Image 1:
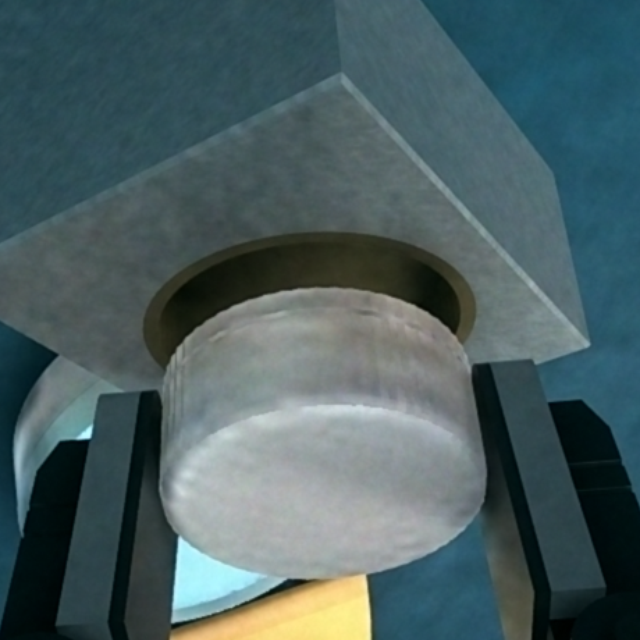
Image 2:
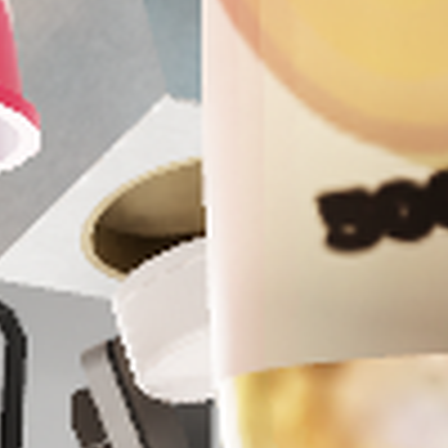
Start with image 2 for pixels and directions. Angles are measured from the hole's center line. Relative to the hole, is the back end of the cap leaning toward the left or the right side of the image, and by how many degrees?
Toward the right side, 3 degrees
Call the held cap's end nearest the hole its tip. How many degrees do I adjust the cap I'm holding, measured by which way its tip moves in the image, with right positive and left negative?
3°
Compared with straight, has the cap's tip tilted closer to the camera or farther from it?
Closer to the camera.
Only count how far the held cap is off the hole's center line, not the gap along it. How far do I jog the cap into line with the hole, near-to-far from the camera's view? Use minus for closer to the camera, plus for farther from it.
-2 mm
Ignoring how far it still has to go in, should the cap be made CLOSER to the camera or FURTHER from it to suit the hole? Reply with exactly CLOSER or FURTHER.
CLOSER
